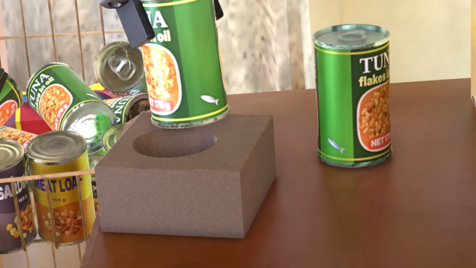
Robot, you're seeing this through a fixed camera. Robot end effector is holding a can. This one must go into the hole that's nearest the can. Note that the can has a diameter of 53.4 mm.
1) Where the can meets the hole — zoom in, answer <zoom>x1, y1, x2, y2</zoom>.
<zoom>90, 0, 340, 250</zoom>
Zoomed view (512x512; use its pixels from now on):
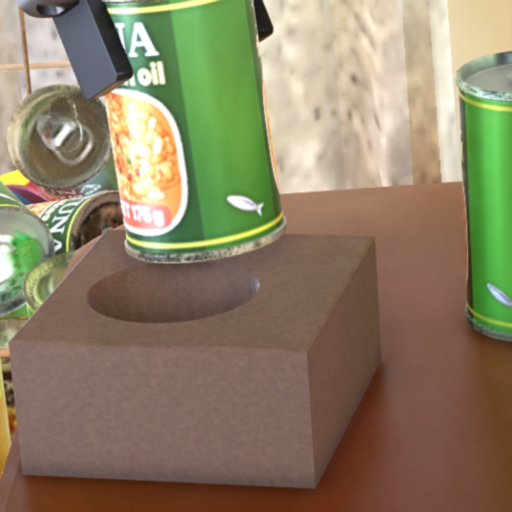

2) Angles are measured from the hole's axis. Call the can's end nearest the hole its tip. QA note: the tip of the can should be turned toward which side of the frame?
Left

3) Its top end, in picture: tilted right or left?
left

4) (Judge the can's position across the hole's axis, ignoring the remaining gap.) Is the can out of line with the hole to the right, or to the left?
right

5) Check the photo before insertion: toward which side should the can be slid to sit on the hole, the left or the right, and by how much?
The left, 12.2 mm

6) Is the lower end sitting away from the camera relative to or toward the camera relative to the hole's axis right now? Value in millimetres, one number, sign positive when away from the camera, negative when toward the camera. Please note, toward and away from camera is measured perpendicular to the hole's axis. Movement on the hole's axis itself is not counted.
34.8

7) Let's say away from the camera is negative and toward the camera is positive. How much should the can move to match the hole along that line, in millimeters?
+34.8 mm

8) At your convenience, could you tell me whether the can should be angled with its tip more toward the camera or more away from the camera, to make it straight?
Away

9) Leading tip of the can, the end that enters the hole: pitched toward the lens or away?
Toward the lens
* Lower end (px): [206, 238]
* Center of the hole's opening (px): [172, 290]
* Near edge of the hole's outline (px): [174, 322]
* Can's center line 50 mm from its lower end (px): [184, 90]
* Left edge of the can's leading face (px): [125, 250]
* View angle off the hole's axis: 69°
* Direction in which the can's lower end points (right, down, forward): [0.13, 0.95, 0.28]
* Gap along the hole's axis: 4.0 mm
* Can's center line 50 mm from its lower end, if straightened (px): [195, 92]
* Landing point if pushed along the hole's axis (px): [207, 250]
